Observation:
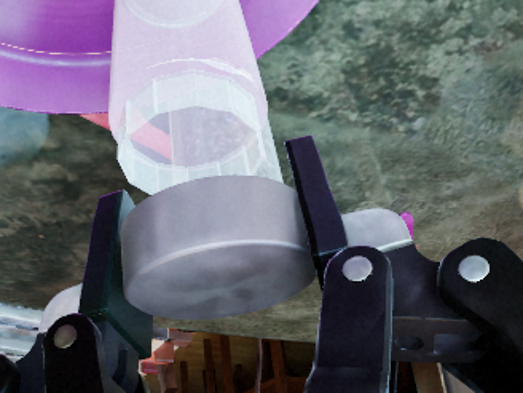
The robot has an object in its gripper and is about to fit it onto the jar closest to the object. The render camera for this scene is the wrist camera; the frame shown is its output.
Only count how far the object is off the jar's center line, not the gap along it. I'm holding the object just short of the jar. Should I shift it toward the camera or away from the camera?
I should shift it toward the camera.
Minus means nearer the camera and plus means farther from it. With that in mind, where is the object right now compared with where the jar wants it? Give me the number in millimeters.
+2 mm
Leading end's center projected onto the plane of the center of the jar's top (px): (206, 161)
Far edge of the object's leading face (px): (216, 264)
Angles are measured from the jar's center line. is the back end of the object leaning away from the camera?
yes
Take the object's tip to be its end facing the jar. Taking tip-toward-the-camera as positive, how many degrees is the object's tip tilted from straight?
6 degrees
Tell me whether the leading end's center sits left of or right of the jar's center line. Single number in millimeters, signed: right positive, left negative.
+3
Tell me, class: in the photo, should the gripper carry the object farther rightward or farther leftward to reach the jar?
It should carry it farther leftward.
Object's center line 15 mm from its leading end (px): (223, 288)
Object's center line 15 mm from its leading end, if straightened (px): (220, 285)
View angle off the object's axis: 62°
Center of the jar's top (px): (192, 157)
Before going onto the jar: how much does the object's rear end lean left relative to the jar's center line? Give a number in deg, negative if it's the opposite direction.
-2
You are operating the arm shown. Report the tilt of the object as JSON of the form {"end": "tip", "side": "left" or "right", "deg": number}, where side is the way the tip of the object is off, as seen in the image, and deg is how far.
{"end": "tip", "side": "left", "deg": 2}
